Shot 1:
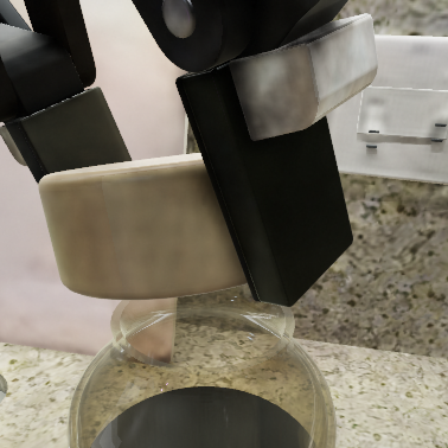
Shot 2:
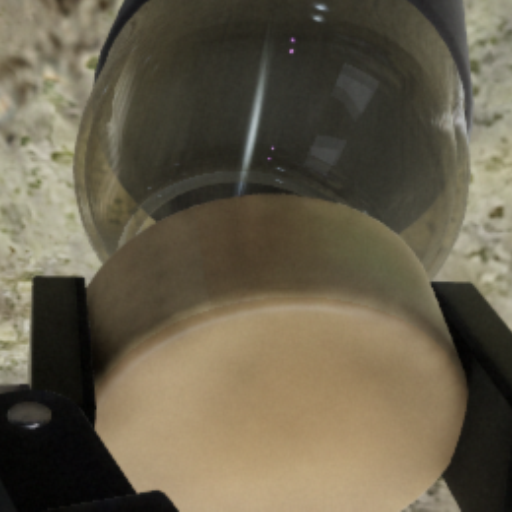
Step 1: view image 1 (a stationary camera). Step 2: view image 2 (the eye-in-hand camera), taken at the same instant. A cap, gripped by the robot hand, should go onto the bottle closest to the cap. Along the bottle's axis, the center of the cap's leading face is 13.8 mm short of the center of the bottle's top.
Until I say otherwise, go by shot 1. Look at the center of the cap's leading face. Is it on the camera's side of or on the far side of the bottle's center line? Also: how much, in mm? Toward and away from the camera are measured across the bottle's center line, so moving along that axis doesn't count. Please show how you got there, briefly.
Shot 1: leading end at (187, 262), bottle at (204, 315)
Shot 2: leading end at (250, 326), bottle at (246, 284)
Let g be the gap along the axis, d the offset away from shot 1's camera, and s the offset to the right in shot 1
s ≈ -3.5 mm
In shot 1 it looks 10.9 mm out along the axis: 0.84 g + 0.54 d + 0.01 s = 10.9
In shot 2 it looks 1.5 mm across the axis (right is positive): 0.73 d - 0.68 s = 1.5
Solving: g = 13.8 mm, d = -1.2 mm
Final answer: 1.2 mm to the camera's side
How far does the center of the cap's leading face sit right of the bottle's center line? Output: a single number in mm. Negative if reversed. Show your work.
Leading end at (187, 262), bottle at (204, 315)
Gap along the axis ≈ 13.8 mm
Pushed straight on, it lands at (188, 318)
Its miss has a component of 15.6 px left
Scale that way ≈ 4.47 px/mm
Offset = 15.6 / 4.47 = 3.5 mm
Final answer: -3.5
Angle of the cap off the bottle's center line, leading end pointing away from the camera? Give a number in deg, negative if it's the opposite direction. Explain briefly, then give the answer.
If it were straight, the cap would be seen about 64° from end-on
It's seen about 76° from end-on
Its back end leans 76 - 64 = 12° away from the camera, so its leading end points towards the camera
Final answer: -12
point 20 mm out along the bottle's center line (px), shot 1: (204, 233)
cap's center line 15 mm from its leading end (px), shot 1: (176, 190)
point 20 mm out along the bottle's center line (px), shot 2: (231, 371)
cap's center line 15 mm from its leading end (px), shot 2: (265, 405)
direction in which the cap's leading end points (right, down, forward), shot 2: [0.00, -0.61, 0.79]
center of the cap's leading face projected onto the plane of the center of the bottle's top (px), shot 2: (259, 268)
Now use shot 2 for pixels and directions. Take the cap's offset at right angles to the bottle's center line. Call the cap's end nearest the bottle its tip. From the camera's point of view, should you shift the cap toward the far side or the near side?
The far side
